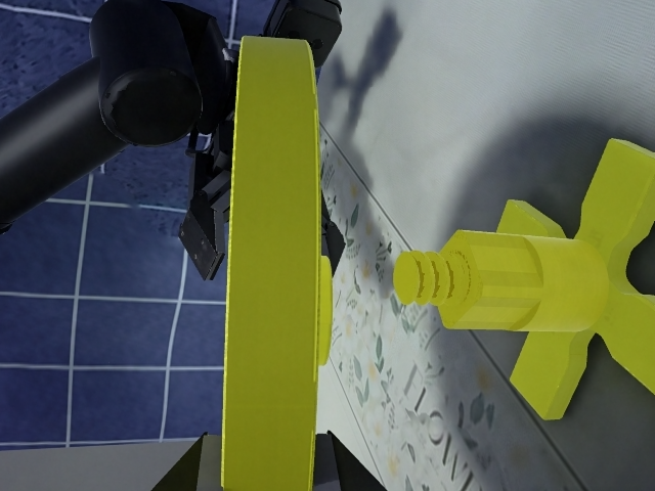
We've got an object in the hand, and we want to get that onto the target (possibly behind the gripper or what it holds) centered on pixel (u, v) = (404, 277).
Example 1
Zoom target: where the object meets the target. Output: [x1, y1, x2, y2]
[180, 180, 480, 480]
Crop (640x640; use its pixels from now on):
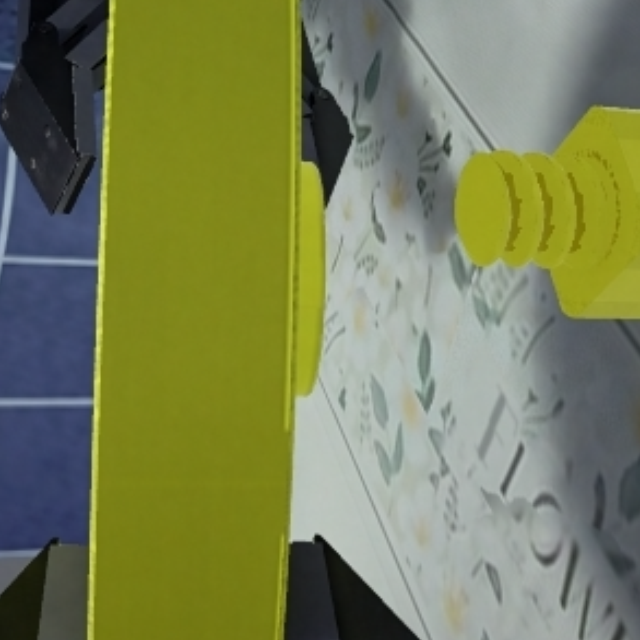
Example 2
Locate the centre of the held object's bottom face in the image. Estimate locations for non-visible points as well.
(311, 278)
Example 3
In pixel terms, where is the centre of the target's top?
(479, 208)
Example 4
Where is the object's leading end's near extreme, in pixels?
(326, 283)
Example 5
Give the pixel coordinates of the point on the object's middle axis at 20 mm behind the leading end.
(198, 276)
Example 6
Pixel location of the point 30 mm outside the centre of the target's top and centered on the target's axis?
(329, 201)
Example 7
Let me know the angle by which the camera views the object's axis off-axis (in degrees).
83
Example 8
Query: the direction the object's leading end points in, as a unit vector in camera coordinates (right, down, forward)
[0.99, 0.03, 0.12]
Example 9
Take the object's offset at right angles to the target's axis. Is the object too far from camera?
Yes
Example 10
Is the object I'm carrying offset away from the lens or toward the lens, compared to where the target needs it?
It's offset away from the lens.
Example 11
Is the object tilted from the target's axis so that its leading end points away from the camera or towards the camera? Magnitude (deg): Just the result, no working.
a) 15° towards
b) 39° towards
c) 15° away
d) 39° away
a
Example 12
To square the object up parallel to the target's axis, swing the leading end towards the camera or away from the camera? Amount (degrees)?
15° away
